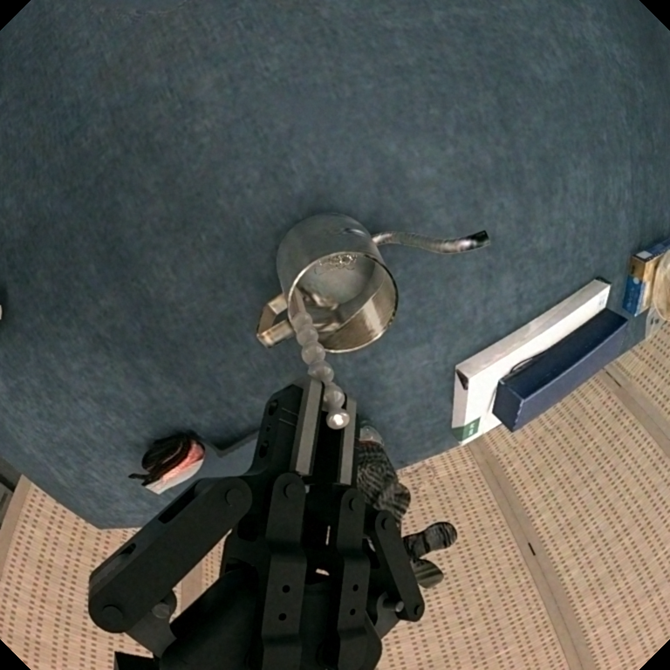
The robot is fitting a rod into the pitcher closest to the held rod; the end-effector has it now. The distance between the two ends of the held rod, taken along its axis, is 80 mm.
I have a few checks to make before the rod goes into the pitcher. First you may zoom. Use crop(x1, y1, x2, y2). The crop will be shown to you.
crop(170, 170, 460, 460)
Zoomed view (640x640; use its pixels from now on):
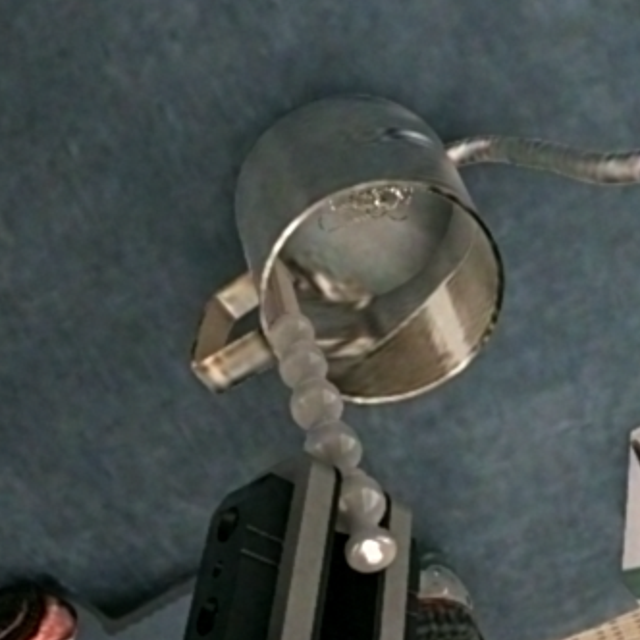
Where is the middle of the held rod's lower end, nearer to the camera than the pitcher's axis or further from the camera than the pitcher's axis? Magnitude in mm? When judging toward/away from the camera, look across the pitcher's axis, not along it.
Further, 2 mm
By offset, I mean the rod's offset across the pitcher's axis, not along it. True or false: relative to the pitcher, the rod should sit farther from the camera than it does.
False
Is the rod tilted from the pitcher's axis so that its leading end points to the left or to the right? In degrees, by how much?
Left, 6°
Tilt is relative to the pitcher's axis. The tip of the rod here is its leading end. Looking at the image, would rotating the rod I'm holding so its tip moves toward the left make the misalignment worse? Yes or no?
Yes
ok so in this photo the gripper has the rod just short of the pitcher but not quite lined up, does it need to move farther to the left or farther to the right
farther to the right
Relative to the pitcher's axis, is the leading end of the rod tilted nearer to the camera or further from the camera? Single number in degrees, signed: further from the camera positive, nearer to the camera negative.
1
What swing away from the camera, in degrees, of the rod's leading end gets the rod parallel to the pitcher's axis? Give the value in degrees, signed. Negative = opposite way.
-1
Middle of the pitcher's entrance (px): (385, 300)
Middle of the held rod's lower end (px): (291, 330)
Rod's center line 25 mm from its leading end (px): (309, 381)
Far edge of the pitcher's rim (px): (404, 394)
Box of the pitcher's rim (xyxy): [265, 186, 498, 398]
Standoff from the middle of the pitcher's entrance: 1 mm
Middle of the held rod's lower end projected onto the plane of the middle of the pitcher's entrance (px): (290, 329)
